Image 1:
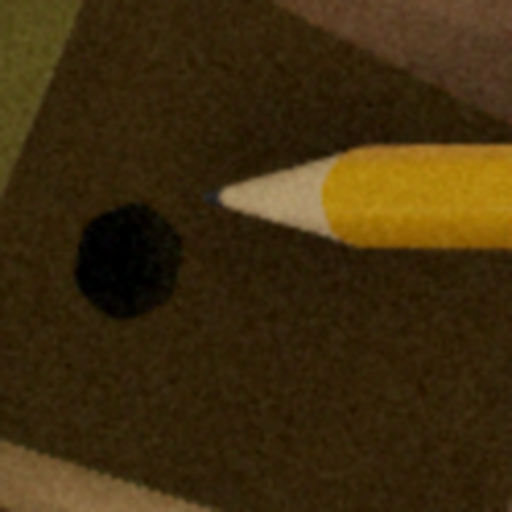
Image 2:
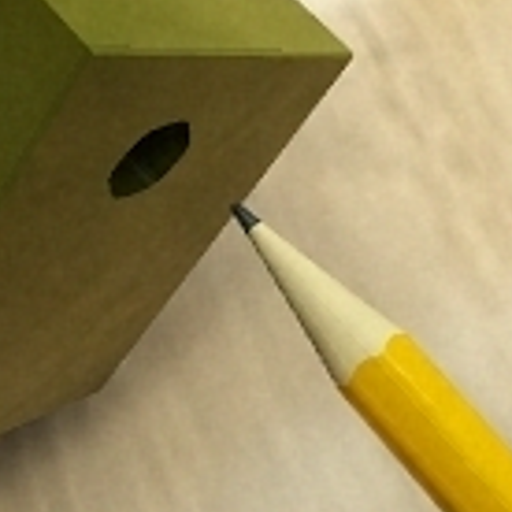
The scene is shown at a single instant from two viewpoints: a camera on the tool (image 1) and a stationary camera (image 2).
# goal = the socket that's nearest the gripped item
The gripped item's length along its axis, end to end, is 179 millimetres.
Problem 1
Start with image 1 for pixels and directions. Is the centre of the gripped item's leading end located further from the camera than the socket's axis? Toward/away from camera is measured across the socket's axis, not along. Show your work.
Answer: Image 1: leading end at (203, 197), socket at (129, 261)
Image 2: leading end at (232, 202), socket at (150, 160)
Let g be the gap along the axis, d the offset away from image 1's camera, and s the offset downward in image 1
s ≈ -5.3 mm
In image 1 it looks 4.7 mm out along the axis: 0.53 g + 0.85 d + 0.02 s = 4.7
In image 2 it looks 7.6 mm out along the axis: 0.91 g + 0.31 d - 0.27 s = 7.6
Solving: g = 6.2 mm, d = 1.8 mm
Answer: yes

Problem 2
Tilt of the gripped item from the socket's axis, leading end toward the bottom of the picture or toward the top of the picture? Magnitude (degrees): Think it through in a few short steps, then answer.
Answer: Leading end at (203, 197)
20 mm back along its center line: (379, 197)
If it were straight, that would be at (365, 203)
The difference has a component of 6.9 px toward the top of the picture
At about 13.51 px/mm, that's 6.9 / 13.51 = 0.5 mm
Its rear end leans asin(0.5 / 20) = 1° that way, so its leading end points toward the bottom of the picture
Answer: down, 1 deg

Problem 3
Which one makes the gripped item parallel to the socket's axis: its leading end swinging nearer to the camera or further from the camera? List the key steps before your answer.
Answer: If it were straight, the gripped item would be seen about 33° from end-on
It's seen about 37° from end-on
Its rear end leans 37 - 33 = 4° further from the camera, so its leading end points nearer to the camera
Answer: further
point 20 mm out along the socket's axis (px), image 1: (286, 270)
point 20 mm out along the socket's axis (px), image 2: (305, 332)
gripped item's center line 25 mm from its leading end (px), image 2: (427, 425)
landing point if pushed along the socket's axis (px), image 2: (188, 155)
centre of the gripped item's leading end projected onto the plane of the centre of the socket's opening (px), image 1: (156, 195)
